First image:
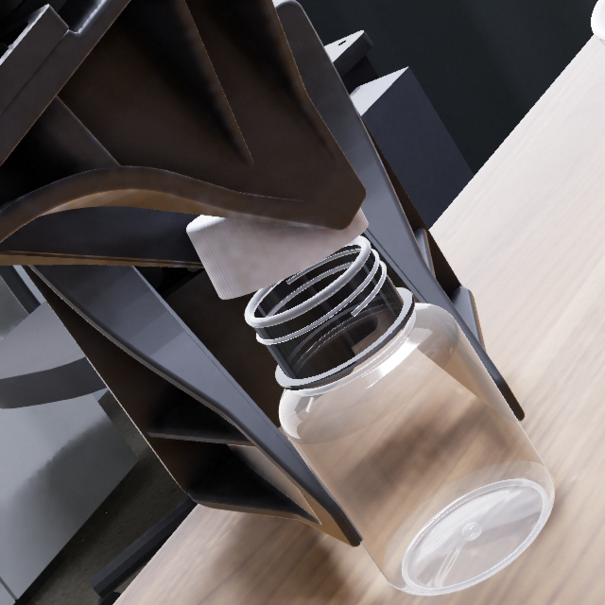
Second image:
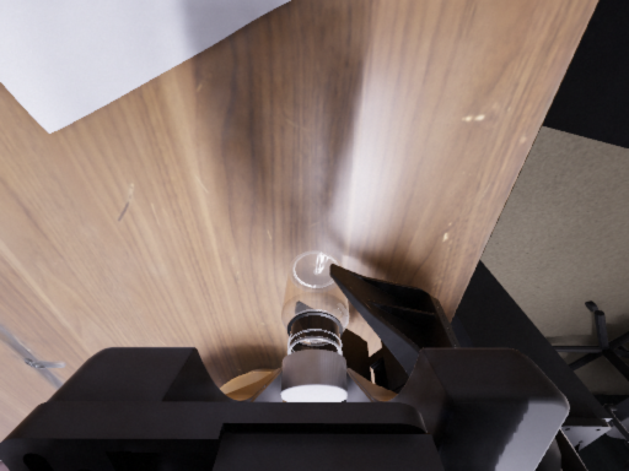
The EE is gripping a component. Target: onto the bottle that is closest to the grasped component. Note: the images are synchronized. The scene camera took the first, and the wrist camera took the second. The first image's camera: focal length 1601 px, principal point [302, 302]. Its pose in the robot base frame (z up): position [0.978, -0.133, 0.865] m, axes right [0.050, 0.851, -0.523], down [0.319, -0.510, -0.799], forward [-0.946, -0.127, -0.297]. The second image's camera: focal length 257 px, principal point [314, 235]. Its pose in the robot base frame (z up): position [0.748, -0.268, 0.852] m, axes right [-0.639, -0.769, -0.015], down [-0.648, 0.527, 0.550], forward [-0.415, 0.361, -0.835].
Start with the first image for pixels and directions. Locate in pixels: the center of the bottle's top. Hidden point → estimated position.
[304, 276]
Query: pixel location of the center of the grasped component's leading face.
[294, 262]
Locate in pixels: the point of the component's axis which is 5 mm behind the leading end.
[284, 243]
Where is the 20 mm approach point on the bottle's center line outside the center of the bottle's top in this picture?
[257, 203]
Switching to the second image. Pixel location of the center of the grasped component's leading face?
[315, 361]
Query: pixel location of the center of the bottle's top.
[314, 355]
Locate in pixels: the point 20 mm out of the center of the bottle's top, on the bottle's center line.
[314, 390]
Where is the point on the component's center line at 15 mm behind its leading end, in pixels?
[315, 390]
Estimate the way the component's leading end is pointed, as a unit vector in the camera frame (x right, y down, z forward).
[-0.01, -0.69, 0.73]
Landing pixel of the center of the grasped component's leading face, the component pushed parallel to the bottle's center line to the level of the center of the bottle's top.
[315, 355]
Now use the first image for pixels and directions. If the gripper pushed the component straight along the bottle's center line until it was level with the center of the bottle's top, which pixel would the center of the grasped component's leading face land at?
[303, 276]
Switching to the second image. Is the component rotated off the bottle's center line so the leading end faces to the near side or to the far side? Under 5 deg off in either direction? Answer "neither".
near side
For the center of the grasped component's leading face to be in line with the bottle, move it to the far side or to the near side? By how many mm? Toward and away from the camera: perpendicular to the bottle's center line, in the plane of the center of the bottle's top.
near side, 0.4 mm
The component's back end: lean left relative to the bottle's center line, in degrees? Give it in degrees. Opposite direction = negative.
-1
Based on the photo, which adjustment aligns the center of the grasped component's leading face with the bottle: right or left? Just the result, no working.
left
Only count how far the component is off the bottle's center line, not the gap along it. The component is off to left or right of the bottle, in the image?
Right
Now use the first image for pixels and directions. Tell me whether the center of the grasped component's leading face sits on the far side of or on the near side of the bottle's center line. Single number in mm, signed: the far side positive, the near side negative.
+0.7
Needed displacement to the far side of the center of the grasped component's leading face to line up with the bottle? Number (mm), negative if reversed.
-0.7
